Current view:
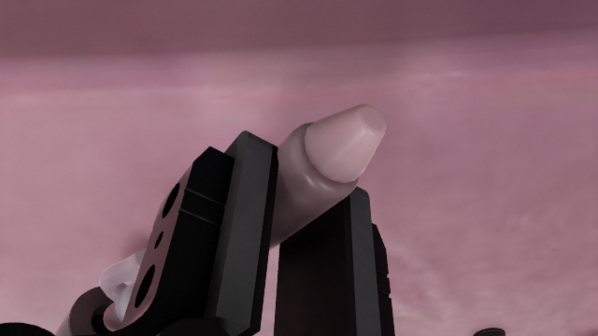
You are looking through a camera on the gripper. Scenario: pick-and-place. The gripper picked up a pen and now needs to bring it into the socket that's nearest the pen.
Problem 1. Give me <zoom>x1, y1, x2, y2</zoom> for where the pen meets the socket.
<zoom>50, 236, 150, 336</zoom>
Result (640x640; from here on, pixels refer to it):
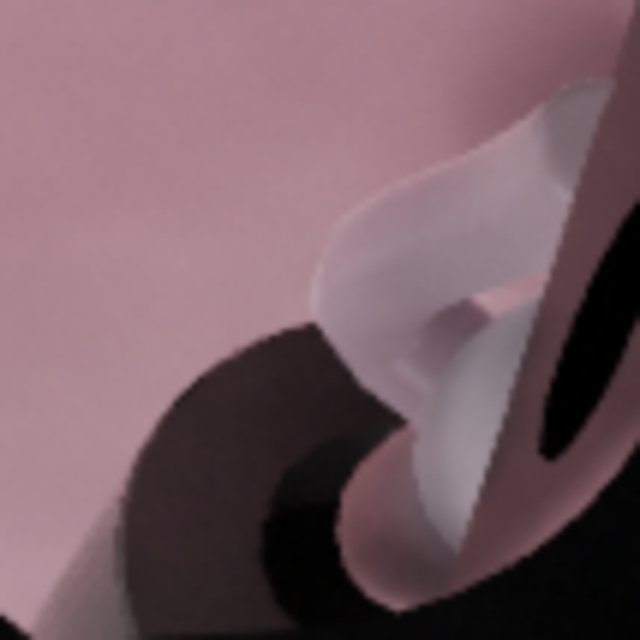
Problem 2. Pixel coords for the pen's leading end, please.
[425, 527]
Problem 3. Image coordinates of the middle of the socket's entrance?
[390, 544]
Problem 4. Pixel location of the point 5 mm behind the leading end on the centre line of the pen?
[449, 509]
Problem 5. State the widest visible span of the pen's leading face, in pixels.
191
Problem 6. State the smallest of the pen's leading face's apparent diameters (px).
179
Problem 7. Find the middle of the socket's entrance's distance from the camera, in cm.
20.5 cm
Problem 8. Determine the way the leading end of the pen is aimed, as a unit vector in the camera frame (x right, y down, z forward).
[-0.55, 0.43, 0.72]
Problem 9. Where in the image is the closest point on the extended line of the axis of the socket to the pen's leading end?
[409, 519]
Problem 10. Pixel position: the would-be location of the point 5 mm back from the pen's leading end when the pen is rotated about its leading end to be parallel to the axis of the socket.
[454, 490]
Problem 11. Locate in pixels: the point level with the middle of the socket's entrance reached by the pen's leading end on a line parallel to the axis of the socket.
[406, 551]
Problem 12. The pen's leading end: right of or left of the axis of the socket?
right
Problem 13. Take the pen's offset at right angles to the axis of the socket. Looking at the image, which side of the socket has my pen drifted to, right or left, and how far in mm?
Right, 1 mm
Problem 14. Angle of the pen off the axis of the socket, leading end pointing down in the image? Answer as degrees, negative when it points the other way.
-13
